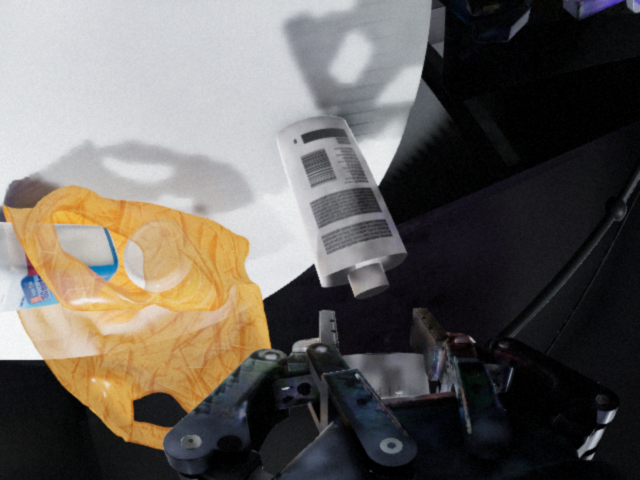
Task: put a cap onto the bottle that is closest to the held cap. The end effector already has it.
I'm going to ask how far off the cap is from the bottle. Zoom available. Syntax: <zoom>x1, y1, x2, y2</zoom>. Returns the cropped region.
<zoom>280, 270, 450, 440</zoom>
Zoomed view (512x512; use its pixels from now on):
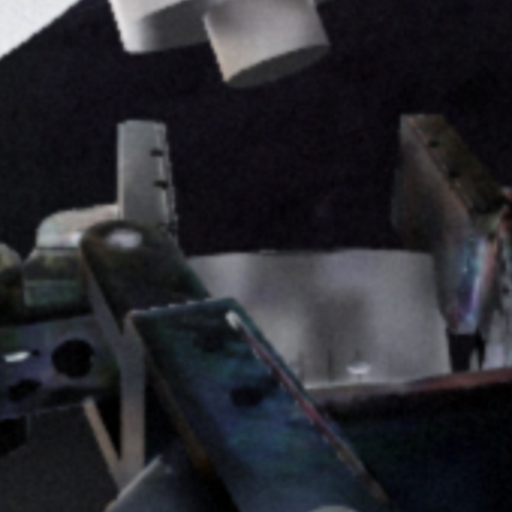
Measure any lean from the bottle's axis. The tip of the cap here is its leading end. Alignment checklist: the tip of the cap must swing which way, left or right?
left
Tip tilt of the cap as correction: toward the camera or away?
As correction, the tip should be tilted 16° toward the camera.
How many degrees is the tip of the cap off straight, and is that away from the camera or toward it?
16°, away from the camera
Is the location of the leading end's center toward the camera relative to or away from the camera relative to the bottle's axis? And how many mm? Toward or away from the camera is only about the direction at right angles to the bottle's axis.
Hard to tell from this view: probably between 1 mm away and 11 mm away. A closer look or another angle would help.
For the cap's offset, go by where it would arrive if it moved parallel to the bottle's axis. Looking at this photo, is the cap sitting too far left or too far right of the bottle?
It's sitting too far left.
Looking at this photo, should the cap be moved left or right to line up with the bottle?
It should be moved right.
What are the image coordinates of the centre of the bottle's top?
(279, 67)
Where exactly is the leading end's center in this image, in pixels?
(293, 275)
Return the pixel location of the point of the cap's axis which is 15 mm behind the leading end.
(297, 365)
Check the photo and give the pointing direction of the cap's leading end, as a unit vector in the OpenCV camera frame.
[0.01, -0.80, 0.59]
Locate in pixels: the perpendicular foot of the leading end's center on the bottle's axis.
(346, 256)
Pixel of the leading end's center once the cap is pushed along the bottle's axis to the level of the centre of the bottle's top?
(229, 89)
